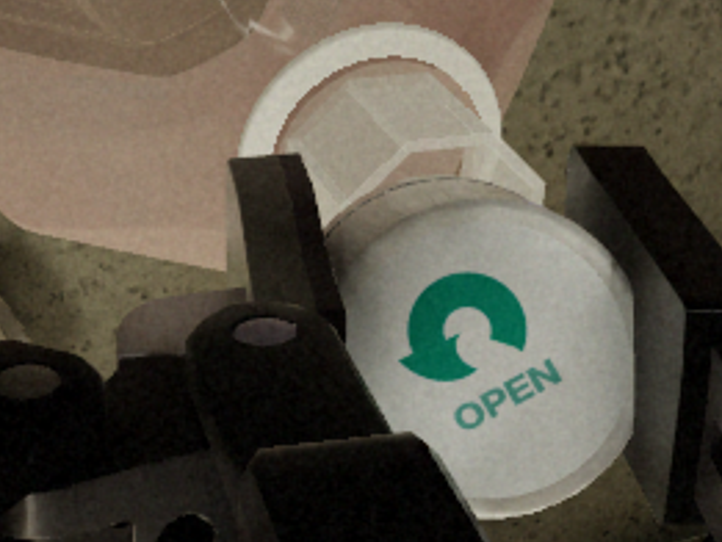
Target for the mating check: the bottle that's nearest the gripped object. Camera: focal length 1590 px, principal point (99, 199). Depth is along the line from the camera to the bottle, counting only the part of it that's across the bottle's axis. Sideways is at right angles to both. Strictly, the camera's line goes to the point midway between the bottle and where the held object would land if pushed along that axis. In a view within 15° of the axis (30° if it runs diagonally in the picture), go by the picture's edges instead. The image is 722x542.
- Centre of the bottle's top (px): (440, 235)
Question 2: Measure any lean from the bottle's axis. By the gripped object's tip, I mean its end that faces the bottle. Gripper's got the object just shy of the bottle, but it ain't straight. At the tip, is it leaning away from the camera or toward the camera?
Away
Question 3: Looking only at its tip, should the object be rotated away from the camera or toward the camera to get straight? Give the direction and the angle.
Toward the camera, 25°
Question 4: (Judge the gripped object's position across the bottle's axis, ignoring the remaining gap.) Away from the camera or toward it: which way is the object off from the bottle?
away
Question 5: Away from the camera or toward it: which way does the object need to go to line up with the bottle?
toward
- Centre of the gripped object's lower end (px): (438, 324)
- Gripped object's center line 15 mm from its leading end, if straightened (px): (503, 403)
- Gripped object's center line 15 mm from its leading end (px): (466, 353)
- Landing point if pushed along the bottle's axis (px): (404, 283)
